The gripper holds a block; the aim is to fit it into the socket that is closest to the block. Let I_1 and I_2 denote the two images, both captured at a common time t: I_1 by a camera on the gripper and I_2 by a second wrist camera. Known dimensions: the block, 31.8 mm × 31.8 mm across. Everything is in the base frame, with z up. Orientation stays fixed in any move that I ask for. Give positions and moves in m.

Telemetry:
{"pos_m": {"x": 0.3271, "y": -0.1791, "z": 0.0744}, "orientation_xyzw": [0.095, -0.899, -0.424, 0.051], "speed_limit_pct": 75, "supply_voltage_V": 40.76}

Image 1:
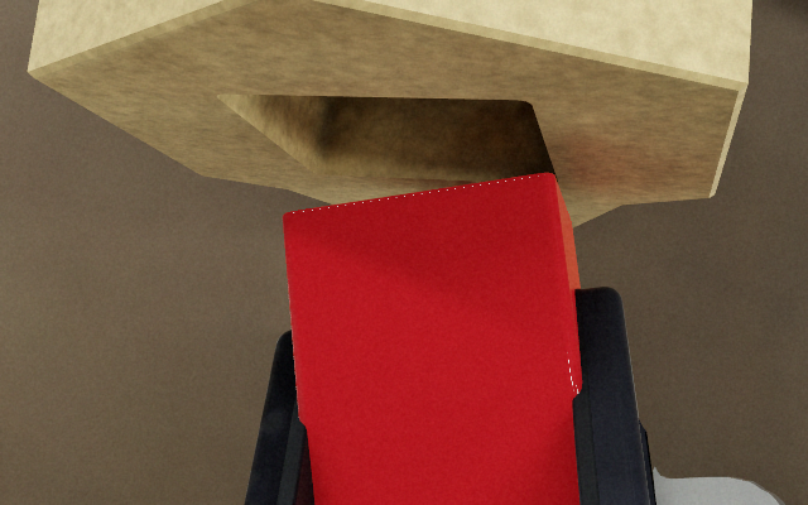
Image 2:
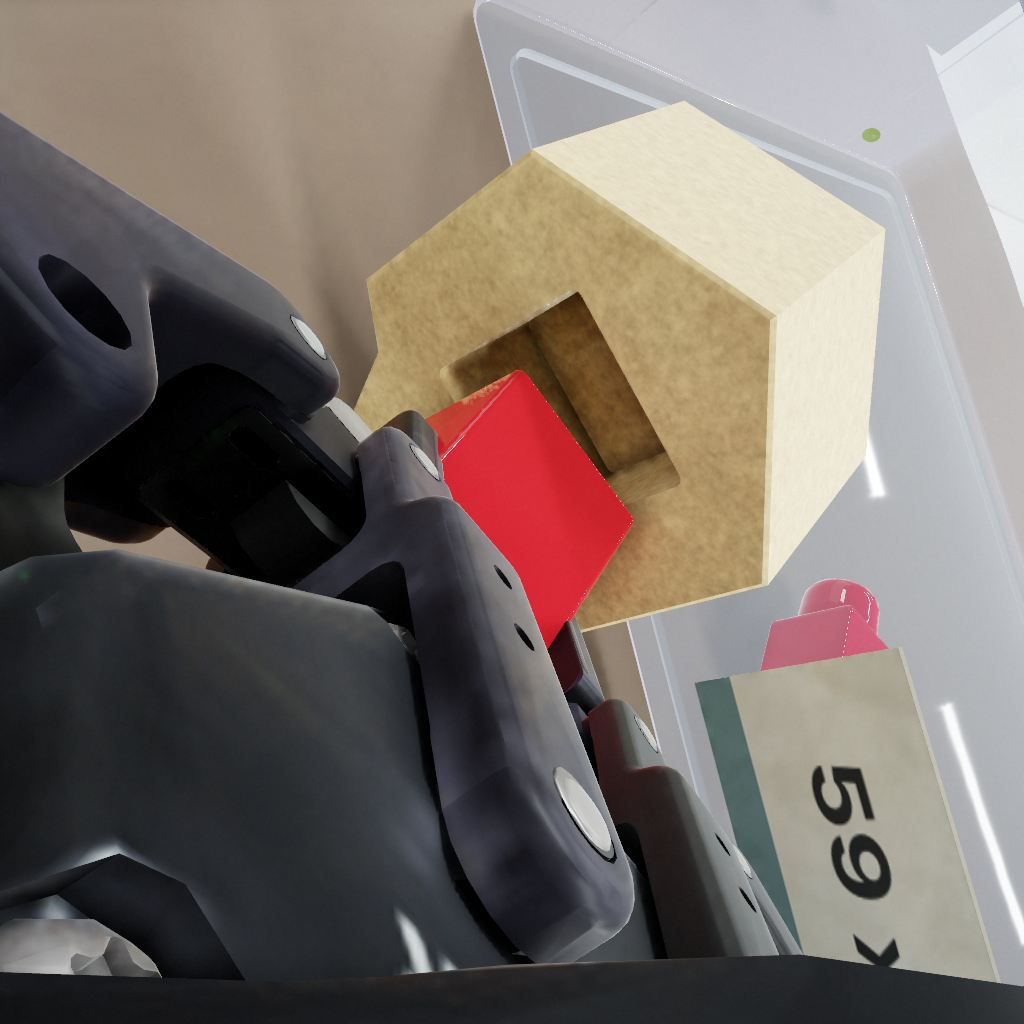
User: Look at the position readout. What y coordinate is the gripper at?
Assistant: -0.1791 m

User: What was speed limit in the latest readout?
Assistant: 75%
